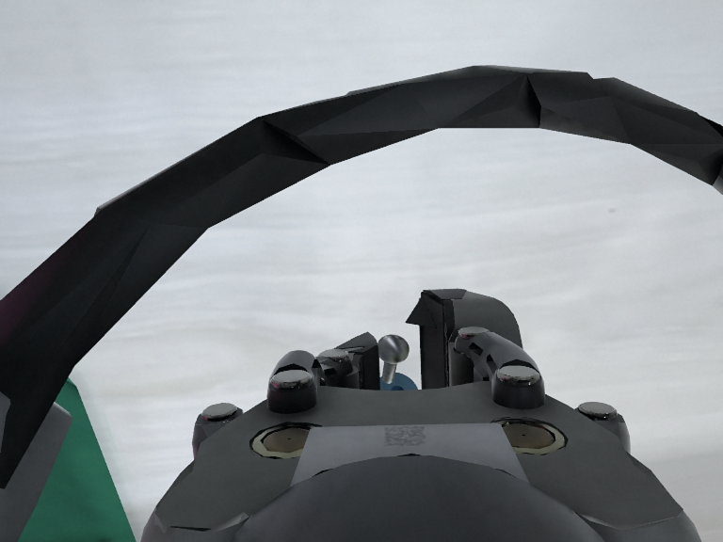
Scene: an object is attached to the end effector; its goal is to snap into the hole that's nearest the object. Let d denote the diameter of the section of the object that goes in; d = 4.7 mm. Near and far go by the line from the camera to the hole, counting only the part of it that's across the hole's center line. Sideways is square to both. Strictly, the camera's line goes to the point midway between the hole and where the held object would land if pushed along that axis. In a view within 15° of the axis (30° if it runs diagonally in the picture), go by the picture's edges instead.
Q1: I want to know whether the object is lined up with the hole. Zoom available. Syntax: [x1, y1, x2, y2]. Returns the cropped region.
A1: [310, 280, 440, 410]
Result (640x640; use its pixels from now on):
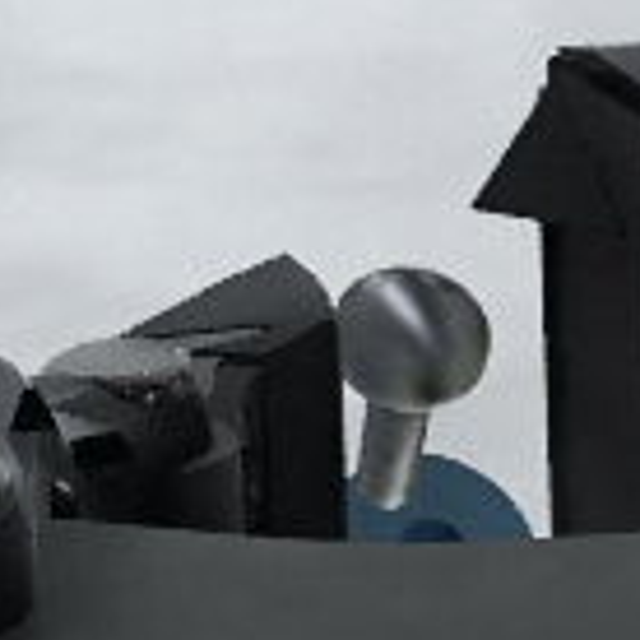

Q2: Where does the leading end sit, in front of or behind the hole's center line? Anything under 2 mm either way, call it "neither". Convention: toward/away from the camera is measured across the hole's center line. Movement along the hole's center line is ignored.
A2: in front

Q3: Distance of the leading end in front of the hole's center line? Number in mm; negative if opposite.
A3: 7.2

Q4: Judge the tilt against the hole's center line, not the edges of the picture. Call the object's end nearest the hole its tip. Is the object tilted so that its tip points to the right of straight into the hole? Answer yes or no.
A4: yes

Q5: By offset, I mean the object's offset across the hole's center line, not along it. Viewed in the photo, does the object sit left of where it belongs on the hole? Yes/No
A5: Yes

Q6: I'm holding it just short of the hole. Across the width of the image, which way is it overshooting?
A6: To the left.

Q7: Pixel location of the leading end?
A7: [385, 485]

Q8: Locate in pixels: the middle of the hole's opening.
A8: [435, 554]

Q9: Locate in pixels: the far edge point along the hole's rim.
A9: [453, 526]

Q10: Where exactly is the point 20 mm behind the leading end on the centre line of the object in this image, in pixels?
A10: [408, 342]

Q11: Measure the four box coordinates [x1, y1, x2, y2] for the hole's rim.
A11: [398, 518, 471, 590]

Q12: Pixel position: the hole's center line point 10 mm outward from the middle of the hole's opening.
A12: [474, 498]

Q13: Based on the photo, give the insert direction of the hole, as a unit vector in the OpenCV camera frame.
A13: [-0.27, 0.63, 0.73]

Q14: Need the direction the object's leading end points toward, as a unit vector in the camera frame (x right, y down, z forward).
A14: [-0.05, 0.68, 0.74]

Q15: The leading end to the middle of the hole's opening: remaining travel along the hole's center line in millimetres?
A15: 14.8 mm

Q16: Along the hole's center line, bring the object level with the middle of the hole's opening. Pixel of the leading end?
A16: [330, 570]
